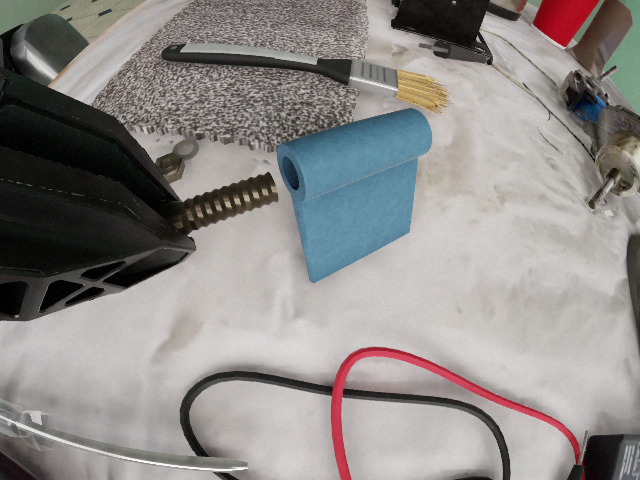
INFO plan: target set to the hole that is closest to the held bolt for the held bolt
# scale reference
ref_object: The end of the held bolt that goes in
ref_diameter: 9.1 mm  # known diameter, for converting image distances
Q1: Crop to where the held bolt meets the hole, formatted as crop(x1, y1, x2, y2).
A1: crop(110, 90, 350, 330)
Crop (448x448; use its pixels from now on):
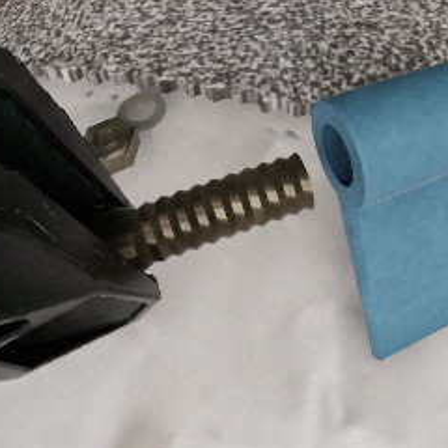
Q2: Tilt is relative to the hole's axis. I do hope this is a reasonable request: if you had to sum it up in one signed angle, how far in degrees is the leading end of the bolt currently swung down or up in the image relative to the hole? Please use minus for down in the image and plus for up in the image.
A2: -4°
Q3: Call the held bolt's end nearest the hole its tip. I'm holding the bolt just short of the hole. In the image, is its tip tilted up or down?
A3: Down
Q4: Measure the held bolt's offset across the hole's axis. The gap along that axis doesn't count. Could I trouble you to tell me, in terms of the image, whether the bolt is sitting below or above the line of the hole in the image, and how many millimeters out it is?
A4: Below, 1.7 mm
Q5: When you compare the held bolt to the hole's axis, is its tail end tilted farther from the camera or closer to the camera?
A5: farther
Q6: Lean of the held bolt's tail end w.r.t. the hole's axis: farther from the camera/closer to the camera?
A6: farther
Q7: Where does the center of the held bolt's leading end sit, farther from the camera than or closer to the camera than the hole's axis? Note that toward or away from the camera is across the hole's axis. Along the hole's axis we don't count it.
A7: closer
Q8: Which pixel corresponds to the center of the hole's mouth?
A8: (336,155)
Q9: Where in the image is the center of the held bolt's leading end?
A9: (303,181)
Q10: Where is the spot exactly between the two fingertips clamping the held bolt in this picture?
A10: (137,261)
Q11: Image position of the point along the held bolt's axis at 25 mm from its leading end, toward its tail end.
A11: (127,242)
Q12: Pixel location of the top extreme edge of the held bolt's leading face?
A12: (294,152)
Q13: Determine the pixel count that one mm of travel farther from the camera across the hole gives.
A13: 2.2
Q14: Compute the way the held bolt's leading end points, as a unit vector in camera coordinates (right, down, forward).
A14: [0.89, -0.34, 0.30]
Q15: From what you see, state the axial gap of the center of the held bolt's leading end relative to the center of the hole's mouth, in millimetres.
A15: 7.4 mm
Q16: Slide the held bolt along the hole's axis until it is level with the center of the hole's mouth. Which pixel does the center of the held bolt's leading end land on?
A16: (350,163)
